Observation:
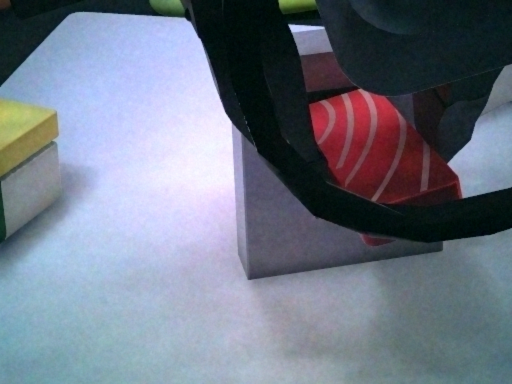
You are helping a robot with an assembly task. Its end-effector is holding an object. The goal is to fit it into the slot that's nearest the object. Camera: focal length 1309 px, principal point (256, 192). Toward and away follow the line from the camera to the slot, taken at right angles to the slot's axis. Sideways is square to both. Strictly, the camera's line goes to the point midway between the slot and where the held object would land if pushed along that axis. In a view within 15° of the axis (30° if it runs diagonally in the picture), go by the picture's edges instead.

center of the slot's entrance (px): (332, 108)
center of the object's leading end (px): (334, 113)
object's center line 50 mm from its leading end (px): (384, 176)
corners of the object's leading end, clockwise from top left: (290, 109), (371, 84), (378, 117), (298, 141)
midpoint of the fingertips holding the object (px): (377, 184)
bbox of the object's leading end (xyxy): [290, 84, 378, 141]
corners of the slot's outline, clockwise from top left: (285, 94), (378, 83), (378, 121), (286, 133)
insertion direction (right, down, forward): [-0.21, -0.48, 0.85]
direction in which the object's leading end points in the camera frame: [-0.20, -0.38, 0.90]
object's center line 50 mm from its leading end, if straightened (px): (385, 196)
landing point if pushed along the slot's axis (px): (332, 109)

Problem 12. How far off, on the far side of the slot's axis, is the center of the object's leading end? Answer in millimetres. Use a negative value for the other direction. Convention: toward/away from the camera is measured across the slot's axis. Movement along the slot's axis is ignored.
0.5

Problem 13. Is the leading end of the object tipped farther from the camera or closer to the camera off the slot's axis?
farther

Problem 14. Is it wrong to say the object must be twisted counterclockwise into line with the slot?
Yes

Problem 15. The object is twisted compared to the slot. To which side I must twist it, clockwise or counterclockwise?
Clockwise
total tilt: 7°
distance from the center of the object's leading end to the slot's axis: 0.5 mm
